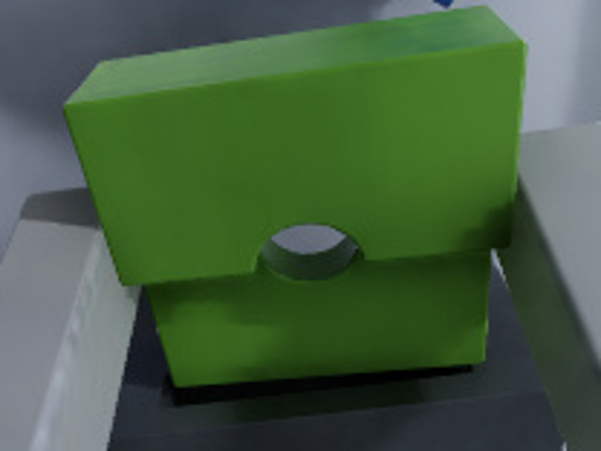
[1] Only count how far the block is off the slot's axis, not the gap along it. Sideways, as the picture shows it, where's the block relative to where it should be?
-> Too far right

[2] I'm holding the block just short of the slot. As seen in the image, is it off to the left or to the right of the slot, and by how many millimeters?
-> To the right, 3.0 mm

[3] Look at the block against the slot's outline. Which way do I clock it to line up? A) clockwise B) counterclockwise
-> B

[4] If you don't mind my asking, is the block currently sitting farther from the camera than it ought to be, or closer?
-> farther

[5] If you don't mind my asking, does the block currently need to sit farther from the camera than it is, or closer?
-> closer

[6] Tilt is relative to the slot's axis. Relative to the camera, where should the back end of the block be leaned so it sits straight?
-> Away from the camera

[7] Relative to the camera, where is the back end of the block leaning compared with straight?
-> Toward the camera

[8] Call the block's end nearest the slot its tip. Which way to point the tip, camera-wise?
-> Toward the camera.
